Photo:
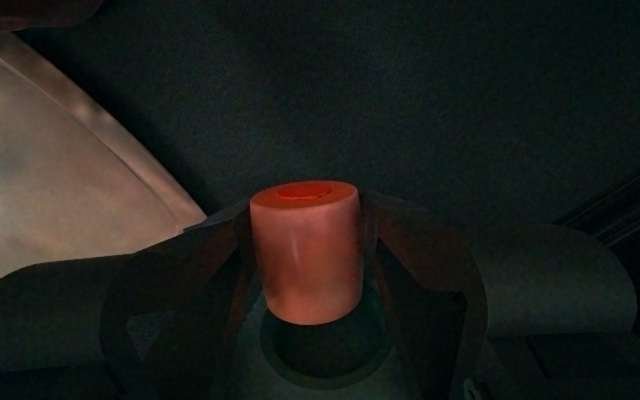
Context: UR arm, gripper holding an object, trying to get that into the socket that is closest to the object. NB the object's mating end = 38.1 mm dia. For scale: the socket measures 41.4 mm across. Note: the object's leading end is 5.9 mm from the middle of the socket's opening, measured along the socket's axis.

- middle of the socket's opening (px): (326, 320)
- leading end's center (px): (314, 292)
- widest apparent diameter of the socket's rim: 115 px
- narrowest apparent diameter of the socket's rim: 96 px
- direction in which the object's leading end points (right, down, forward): [0.08, 0.96, 0.28]
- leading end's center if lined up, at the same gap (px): (325, 309)
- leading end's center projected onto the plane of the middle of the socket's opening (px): (316, 304)
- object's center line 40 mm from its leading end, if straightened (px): (301, 199)
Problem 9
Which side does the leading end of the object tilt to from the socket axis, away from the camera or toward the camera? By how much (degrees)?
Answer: toward, 10°
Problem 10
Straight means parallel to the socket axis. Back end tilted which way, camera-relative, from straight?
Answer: Away from the camera.
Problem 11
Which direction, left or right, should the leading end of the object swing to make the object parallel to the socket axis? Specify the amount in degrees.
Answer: right, 1°
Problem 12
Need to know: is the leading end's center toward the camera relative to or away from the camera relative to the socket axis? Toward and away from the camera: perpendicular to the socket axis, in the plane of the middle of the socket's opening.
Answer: away
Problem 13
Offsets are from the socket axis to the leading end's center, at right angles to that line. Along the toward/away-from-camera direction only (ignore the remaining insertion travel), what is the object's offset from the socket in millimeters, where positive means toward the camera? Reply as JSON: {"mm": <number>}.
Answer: {"mm": -8.6}
